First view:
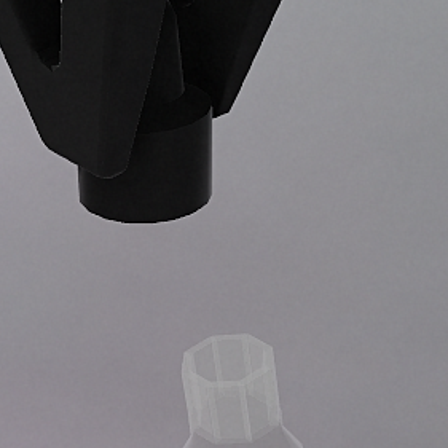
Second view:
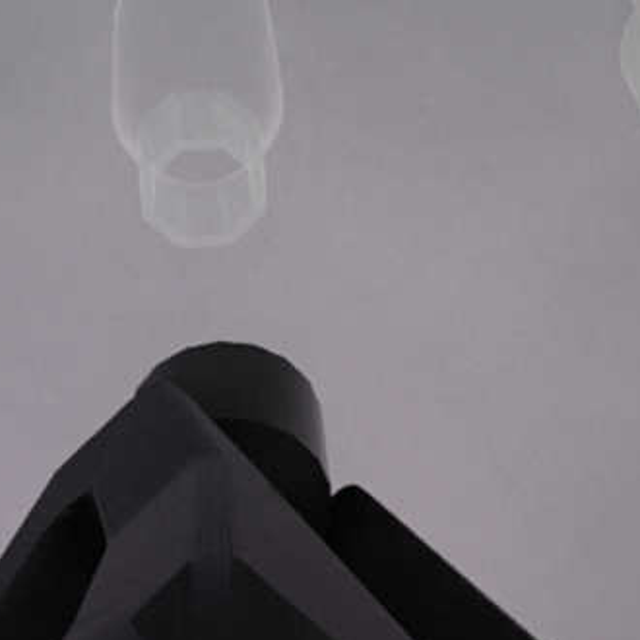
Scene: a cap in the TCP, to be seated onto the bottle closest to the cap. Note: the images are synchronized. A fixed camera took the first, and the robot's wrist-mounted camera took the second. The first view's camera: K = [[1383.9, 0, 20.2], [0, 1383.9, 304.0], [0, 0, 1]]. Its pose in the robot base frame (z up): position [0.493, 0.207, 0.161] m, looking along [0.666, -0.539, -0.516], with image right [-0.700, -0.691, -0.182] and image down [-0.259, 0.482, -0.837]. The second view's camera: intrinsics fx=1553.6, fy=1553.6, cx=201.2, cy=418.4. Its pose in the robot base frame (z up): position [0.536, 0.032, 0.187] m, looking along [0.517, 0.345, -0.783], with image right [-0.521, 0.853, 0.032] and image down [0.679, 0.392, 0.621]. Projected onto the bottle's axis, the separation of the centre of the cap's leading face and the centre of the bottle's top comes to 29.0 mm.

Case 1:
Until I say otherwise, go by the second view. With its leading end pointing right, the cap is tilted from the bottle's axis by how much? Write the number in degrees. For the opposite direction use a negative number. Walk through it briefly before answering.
Leading end at (224, 425)
10 mm back along its center line: (227, 486)
If it were straight, that would be at (229, 495)
The difference has a component of 1.7 px left
At about 11.23 px/mm, that's 1.7 / 11.23 = 0.2 mm
Its tail end leans asin(0.2 / 10) = 1° that way, so its leading end points right
Final answer: 1

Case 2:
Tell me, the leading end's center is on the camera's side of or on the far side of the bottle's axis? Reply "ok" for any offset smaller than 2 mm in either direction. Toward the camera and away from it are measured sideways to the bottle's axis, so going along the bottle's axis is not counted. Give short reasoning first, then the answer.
The second view: leading end at (224, 425), bottle at (203, 194)
The first view: leading end at (145, 193), bottle at (226, 359)
Let g be the gap along the axis, d the offset away from the second view's camera, and s the offset to the right in the second view
s ≈ 0.5 mm
In the second view it looks 21.6 mm out along the axis: 0.5 g + 0.86 d = 21.6
In the first view it looks 24.1 mm out along the axis: 0.82 g + 0.07 d - 0.57 s = 24.1
Solving: g = 29.0 mm, d = 8.2 mm
Final answer: Far side

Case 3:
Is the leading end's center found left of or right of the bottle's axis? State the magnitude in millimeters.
0.5 mm right

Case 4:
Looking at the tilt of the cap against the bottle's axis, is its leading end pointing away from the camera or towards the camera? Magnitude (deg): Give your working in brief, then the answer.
If it were straight, the cap would be seen about 39° from end-on
It's seen about 33° from end-on
Its tail end leans 39 - 33 = 6° towards the camera, so its leading end points away from the camera
Final answer: 6° away
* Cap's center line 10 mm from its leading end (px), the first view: (142, 126)
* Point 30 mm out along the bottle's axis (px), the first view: (203, 179)
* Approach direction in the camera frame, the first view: [0.18, 0.84, 0.52]
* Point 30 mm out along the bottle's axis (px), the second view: (214, 362)
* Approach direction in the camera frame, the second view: [-0.03, -0.62, 0.78]
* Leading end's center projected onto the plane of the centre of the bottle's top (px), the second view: (213, 258)
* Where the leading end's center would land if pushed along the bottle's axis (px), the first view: (171, 365)

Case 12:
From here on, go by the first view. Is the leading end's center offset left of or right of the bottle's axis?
Left

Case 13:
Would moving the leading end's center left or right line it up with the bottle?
Right
